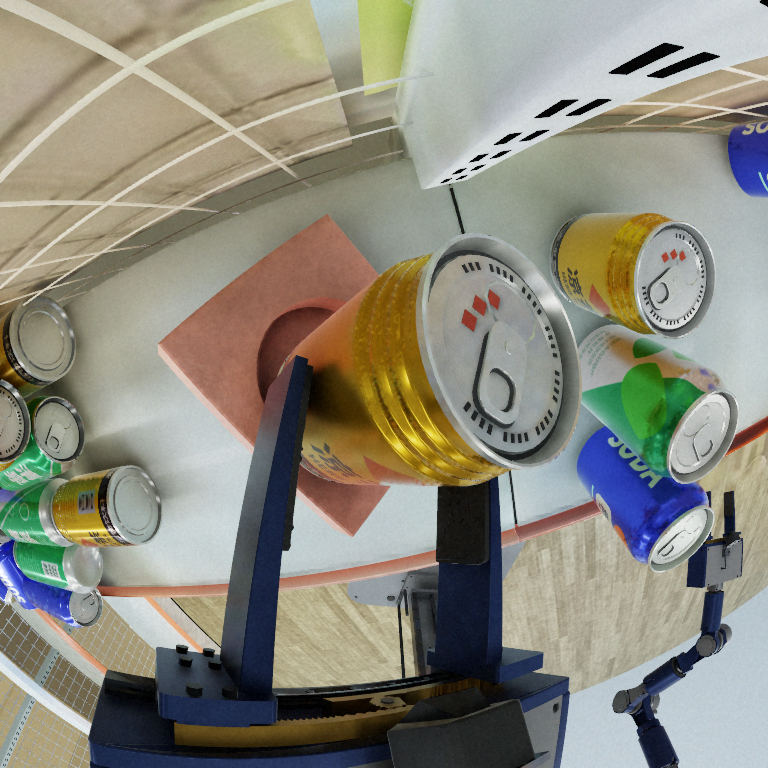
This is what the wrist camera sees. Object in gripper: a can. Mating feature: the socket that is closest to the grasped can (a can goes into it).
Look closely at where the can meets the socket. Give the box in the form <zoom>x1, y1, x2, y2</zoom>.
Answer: <zoom>150, 220, 540, 610</zoom>
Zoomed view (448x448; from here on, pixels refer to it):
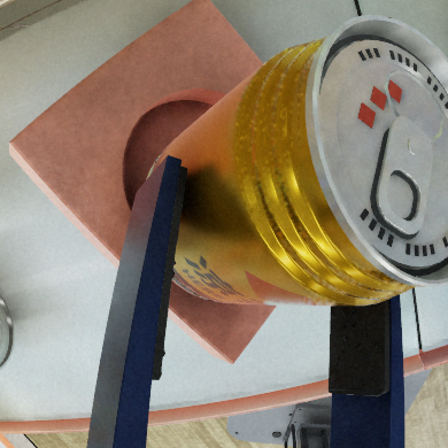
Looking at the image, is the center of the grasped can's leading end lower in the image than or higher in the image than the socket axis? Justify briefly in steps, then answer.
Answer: Leading end at (226, 213), socket at (210, 174)
Gap along the axis ≈ 5.0 mm
Pushed straight in, it lands at (220, 214)
Its miss has a component of 41.0 px down in the image
Scale that way ≈ 2.65 px/mm
Offset = 41.0 / 2.65 = 15.5 mm
So: lower
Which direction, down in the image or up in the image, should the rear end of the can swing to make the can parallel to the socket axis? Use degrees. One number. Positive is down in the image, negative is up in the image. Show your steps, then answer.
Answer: Leading end at (226, 213)
50 mm back along its center line: (308, 184)
If it were straight, that would be at (309, 197)
The difference has a component of 13.2 px up in the image
At about 3.66 px/mm, that's 13.2 / 3.66 = 3.6 mm
Its rear end leans asin(3.6 / 50) = 4° that way, so its leading end points down in the image
So: 4
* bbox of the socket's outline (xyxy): [122, 88, 285, 265]
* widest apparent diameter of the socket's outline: 179 px
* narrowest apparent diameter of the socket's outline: 159 px
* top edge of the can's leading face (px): (200, 130)
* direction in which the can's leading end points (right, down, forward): [-0.53, 0.21, 0.82]
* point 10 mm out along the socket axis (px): (222, 170)
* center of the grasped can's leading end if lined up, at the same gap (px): (216, 172)
